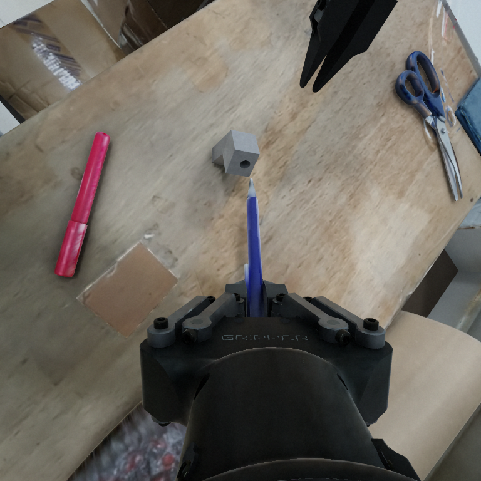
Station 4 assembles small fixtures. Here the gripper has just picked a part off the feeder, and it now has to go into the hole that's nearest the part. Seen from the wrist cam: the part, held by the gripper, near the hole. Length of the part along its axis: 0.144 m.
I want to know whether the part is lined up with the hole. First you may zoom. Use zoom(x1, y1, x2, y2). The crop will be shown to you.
zoom(200, 130, 300, 230)
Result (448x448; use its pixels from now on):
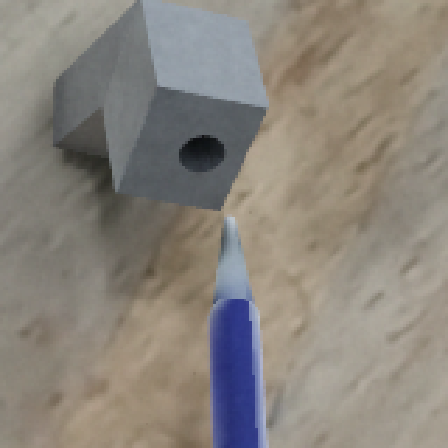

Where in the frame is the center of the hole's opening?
(202, 154)

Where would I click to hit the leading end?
(229, 219)

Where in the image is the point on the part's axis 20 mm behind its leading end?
(233, 298)

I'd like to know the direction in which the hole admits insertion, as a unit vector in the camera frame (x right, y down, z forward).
[-0.13, -0.80, 0.58]

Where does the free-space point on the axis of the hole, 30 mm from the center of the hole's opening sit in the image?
(223, 257)

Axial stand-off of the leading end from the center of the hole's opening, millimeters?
25 mm

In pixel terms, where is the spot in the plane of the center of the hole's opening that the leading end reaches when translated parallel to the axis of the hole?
(211, 133)

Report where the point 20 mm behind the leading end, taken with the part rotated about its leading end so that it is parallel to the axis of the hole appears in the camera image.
(245, 294)

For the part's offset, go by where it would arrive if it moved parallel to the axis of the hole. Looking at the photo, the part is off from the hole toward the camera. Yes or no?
Yes

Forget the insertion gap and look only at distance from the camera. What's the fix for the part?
Move it away from the camera.

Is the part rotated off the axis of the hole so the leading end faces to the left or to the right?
Right

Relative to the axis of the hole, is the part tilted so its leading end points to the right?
Yes

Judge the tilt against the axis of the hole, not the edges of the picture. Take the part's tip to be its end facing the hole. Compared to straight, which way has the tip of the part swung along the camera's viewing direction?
Toward the camera

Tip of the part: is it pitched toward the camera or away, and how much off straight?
Toward, 2°
